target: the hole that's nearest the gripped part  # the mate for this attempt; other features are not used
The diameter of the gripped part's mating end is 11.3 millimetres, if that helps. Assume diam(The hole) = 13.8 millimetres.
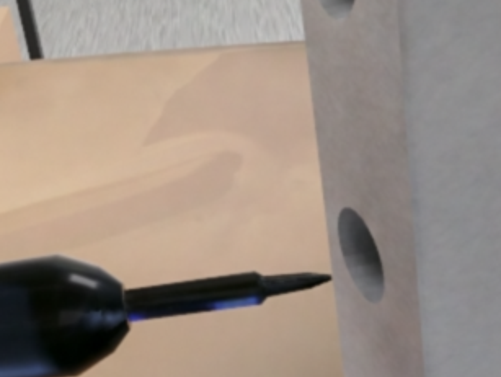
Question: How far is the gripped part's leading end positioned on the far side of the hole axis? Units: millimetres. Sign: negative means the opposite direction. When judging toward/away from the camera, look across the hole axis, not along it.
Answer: 1.0
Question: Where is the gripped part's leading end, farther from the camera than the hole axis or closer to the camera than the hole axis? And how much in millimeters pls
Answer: Farther, 1.0 mm
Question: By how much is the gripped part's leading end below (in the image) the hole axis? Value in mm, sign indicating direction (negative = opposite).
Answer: 2.1
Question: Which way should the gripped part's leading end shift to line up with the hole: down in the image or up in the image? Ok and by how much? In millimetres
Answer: Up, 2.1 mm
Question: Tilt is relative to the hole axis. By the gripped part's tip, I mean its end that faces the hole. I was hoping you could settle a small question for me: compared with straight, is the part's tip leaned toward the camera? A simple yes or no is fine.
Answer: Yes
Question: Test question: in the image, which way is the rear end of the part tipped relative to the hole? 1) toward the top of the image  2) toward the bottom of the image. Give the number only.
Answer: 1
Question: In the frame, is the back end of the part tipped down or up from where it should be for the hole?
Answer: up
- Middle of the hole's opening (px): (359, 254)
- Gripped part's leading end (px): (331, 277)
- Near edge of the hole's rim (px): (377, 250)
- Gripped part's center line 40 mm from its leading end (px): (57, 315)
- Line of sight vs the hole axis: 71 degrees
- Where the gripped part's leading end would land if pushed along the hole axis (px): (362, 270)
